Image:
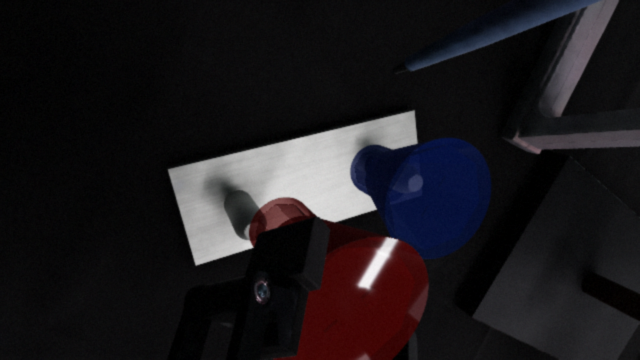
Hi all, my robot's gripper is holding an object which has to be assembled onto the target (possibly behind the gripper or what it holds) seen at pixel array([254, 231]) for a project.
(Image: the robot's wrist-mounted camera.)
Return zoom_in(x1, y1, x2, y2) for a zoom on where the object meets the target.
zoom_in(240, 180, 340, 280)
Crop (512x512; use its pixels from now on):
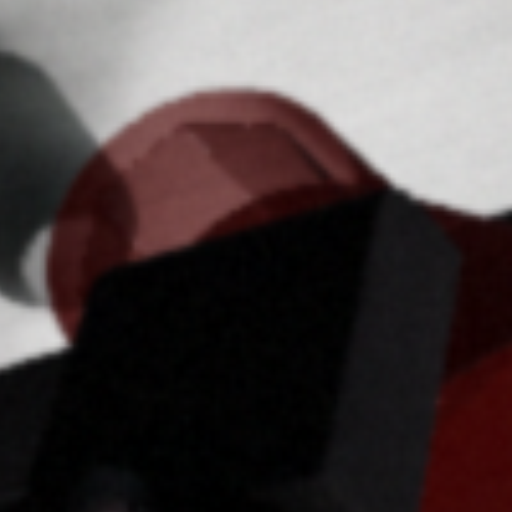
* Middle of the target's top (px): (74, 263)
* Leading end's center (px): (208, 242)
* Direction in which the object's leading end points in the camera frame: [-0.44, -0.34, 0.83]
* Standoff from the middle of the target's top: 2.5 mm
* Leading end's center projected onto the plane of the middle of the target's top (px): (200, 231)
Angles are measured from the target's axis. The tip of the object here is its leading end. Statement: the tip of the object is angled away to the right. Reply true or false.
false
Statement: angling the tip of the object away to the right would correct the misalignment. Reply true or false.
true
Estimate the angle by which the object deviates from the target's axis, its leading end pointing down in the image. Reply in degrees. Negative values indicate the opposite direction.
-7
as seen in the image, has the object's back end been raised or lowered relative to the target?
it's been lowered.
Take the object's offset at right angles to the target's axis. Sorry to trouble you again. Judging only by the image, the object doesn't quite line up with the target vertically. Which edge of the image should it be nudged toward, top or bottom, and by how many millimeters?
Bottom, 1.2 mm
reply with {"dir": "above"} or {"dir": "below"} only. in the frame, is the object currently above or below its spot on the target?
{"dir": "above"}
